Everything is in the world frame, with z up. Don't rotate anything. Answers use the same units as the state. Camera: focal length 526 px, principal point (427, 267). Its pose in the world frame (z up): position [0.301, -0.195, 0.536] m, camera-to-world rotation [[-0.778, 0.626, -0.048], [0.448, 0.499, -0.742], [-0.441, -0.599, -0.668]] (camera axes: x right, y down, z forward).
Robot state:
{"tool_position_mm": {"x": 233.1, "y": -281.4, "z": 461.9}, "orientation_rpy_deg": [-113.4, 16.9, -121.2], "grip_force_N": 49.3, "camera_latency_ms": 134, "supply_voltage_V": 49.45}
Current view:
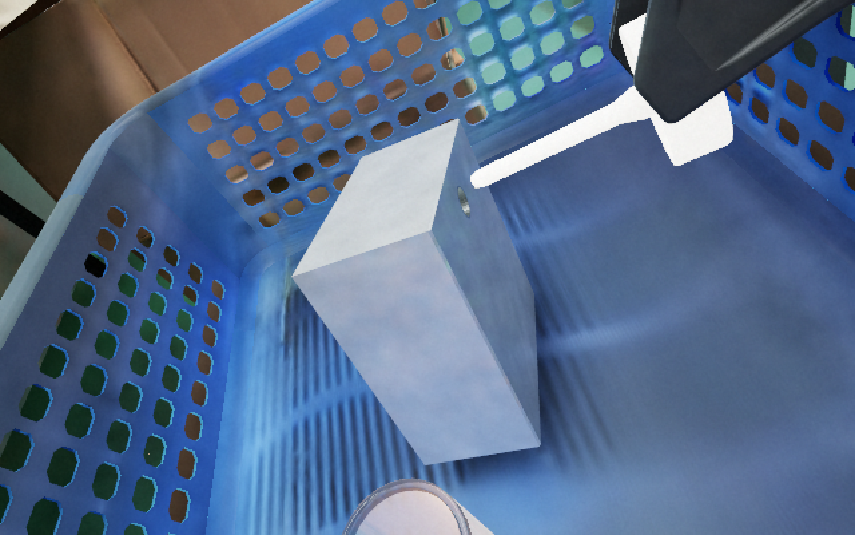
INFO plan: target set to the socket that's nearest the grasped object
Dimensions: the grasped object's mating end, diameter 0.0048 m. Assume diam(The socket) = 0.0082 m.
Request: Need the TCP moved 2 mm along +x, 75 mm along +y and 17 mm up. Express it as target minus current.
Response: {"x": 2.0, "y": 75.0, "z": 17.0}
